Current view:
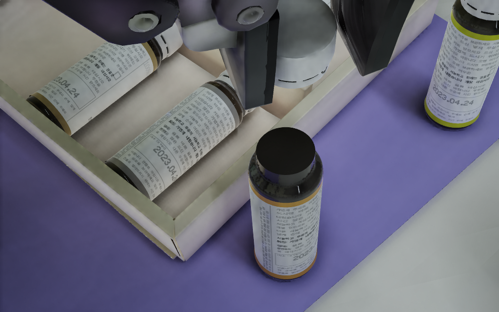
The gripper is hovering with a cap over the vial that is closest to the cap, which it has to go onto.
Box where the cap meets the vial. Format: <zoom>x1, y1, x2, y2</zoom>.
<zoom>180, 0, 430, 250</zoom>
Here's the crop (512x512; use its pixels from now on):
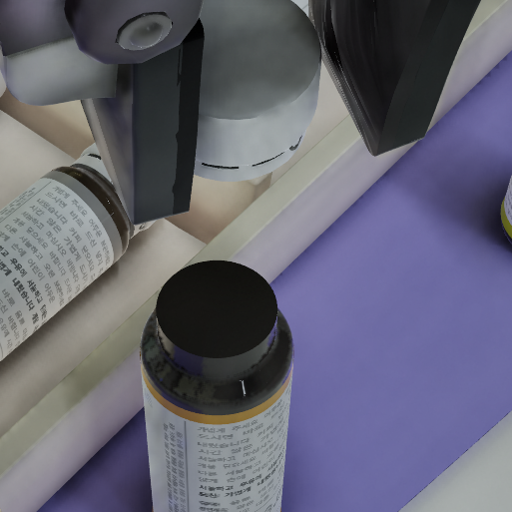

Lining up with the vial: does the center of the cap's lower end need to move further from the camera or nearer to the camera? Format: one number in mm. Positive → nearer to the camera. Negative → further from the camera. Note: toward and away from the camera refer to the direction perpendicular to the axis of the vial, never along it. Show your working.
Lower end at (228, 115), vial at (216, 307)
Gap along the axis ≈ 35.7 mm
Pushed straight on, it lands at (225, 281)
Its miss has a component of 25.9 px further from the camera
Scale that way ≈ 5.33 px/mm
Offset = 25.9 / 5.33 = 4.9 mm
So: 4.9

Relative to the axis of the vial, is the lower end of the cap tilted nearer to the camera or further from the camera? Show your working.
If it were straight, the cap would be seen about 45° from end-on
It's seen about 36° from end-on
Its upper end leans 45 - 36 = 9° nearer to the camera, so its lower end points further from the camera
So: further

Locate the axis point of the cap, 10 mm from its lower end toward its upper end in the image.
(231, 66)

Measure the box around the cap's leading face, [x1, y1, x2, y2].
[148, 51, 308, 181]

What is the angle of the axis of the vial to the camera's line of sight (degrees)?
36°

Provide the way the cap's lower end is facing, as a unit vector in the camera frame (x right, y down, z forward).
[0.02, 0.46, 0.89]
